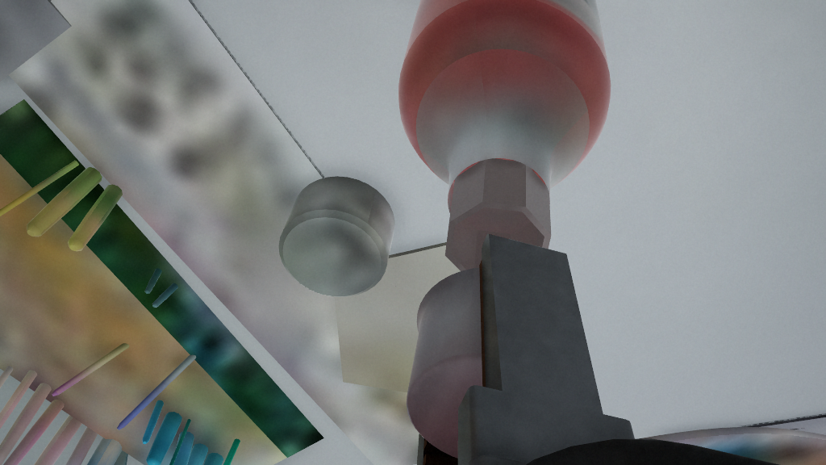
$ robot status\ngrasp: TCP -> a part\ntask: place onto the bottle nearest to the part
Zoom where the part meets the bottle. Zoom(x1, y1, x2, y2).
zoom(340, 140, 600, 400)
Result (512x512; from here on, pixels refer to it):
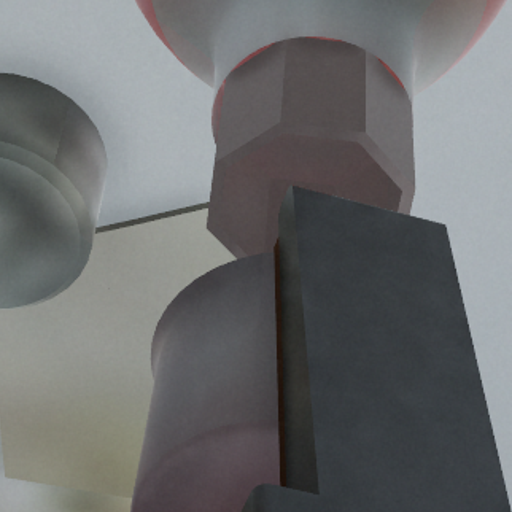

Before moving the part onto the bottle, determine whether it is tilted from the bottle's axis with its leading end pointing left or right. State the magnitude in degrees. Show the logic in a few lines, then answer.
Leading end at [304, 371]
10 mm back along its center line: [299, 443]
If it were straight, that would be at [301, 443]
The difference has a component of 2.1 px left
At about 10.46 px/mm, that's 2.1 / 10.46 = 0.2 mm
Its tail end leans asin(0.2 / 10) = 1° that way, so its leading end points right
Answer: 1° right

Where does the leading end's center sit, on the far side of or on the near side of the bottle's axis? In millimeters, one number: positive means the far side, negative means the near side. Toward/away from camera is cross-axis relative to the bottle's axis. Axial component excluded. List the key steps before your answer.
Leading end at [304, 371], bottle at [308, 208]
Gap along the axis ≈ 25.0 mm
Pushed straight on, it lands at [311, 220]
Its miss has a component of 12.0 px to the far side
Scale that way ≈ 6.91 px/mm
Offset = 12.0 / 6.91 = 1.7 mm
Answer: 1.7

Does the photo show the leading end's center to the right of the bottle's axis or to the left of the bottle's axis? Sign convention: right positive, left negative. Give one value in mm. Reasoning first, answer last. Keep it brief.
Leading end at [304, 371], bottle at [308, 208]
Gap along the axis ≈ 25.0 mm
Pushed straight on, it lands at [311, 220]
Its miss has a component of 3.6 px right
Scale that way ≈ 8.76 px/mm
Offset = 3.6 / 8.76 = 0.4 mm
Answer: 0.4
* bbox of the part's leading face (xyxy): [150, 251, 462, 478]
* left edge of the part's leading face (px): [150, 359]
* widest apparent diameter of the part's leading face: 312 px
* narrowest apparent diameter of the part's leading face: 226 px
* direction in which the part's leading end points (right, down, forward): [0.14, -0.59, 0.79]
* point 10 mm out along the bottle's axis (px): [305, 264]
